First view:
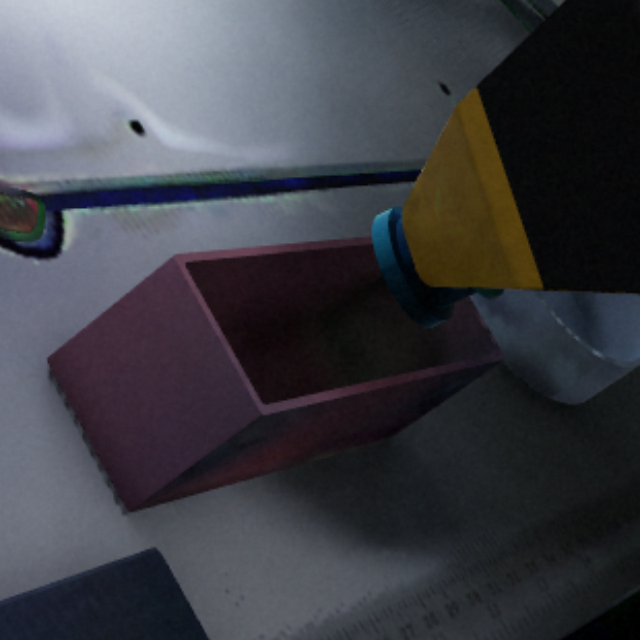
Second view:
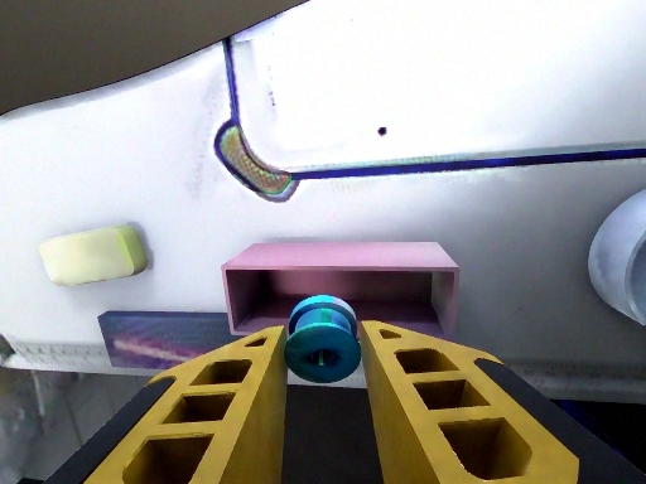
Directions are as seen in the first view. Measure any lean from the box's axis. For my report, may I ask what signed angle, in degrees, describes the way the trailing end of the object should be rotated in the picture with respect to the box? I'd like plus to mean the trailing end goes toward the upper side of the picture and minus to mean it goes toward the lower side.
+10.7°
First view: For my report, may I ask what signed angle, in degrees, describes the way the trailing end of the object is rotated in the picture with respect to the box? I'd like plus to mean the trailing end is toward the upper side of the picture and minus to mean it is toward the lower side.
-10.7°
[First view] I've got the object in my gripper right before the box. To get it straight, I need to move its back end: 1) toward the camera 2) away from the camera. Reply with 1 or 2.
1
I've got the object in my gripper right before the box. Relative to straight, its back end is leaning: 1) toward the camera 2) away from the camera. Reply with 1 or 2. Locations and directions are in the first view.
2
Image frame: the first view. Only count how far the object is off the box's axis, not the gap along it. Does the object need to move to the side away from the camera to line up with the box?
Yes
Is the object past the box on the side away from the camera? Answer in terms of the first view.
No
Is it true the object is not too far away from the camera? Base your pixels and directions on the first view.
Yes
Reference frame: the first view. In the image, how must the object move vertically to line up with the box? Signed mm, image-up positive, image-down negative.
-1 mm
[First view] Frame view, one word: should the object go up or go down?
down
